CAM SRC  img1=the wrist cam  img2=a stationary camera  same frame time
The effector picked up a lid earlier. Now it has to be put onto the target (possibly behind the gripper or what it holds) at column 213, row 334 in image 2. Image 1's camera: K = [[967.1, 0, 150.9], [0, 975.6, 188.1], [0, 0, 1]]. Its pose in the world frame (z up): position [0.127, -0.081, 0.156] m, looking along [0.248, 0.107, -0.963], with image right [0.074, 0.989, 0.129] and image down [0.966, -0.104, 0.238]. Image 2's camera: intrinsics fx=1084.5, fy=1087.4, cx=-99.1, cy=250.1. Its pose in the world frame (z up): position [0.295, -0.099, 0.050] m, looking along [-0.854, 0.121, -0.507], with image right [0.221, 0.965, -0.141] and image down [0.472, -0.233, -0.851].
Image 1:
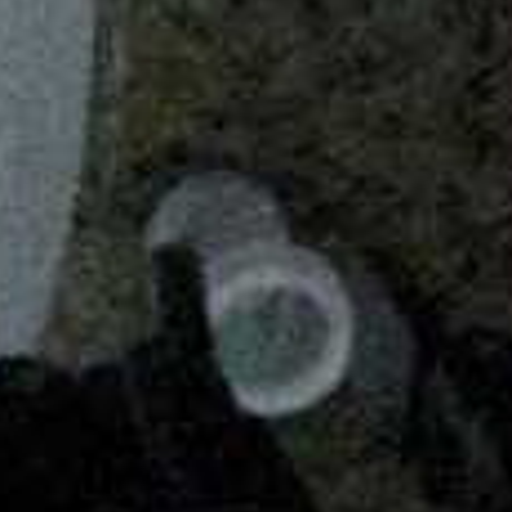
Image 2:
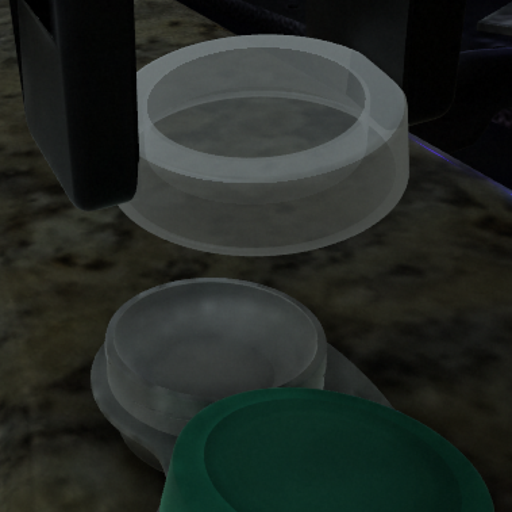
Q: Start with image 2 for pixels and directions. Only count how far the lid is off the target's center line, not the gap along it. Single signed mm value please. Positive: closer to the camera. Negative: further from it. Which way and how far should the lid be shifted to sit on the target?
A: -3
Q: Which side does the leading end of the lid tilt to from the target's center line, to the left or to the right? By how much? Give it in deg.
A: Right, 1 deg
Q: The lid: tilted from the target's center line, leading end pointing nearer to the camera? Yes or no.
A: No
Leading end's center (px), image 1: [263, 319]
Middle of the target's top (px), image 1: [223, 253]
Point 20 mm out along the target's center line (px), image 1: [244, 285]
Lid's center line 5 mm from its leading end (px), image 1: [268, 333]
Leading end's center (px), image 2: [252, 167]
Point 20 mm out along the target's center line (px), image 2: [213, 196]
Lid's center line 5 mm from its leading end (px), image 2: [252, 129]
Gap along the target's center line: 26 mm
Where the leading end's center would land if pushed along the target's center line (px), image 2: [247, 351]
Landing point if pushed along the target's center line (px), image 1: [234, 275]
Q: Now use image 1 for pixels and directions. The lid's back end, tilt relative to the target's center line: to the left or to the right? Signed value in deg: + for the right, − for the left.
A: -4
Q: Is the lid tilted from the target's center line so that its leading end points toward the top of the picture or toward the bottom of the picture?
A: Up
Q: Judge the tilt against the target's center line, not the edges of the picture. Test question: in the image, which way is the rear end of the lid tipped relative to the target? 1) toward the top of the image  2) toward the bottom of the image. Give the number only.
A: 2
